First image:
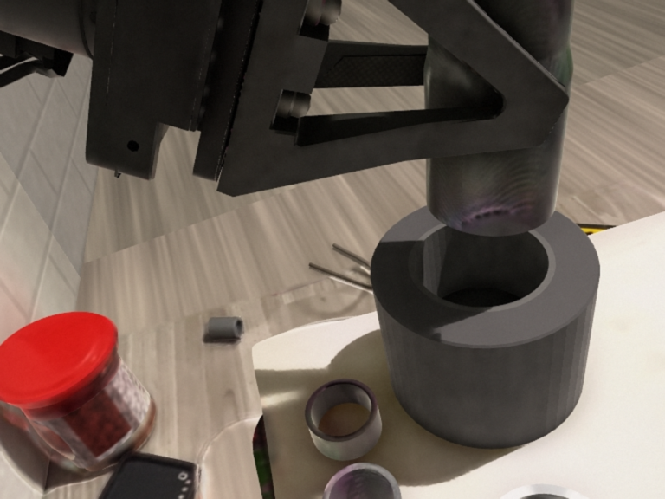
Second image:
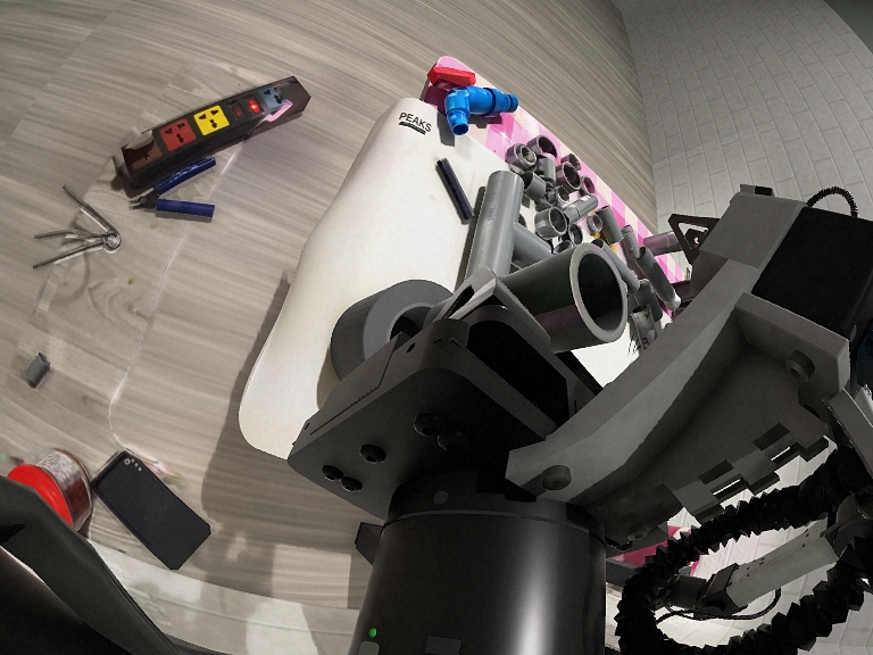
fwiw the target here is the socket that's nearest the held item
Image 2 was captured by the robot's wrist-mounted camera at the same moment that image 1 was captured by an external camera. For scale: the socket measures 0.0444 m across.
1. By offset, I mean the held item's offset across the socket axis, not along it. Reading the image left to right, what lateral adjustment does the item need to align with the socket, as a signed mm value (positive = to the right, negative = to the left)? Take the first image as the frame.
-3 mm
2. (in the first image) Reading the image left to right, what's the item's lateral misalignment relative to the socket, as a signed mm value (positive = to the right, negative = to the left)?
+3 mm
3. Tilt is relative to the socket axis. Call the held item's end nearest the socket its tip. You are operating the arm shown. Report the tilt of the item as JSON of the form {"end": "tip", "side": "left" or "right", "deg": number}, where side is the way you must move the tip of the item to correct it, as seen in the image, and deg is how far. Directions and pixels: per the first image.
{"end": "tip", "side": "right", "deg": 3}
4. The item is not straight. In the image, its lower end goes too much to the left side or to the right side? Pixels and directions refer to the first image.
left
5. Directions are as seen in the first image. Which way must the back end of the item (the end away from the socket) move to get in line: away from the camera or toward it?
Toward it
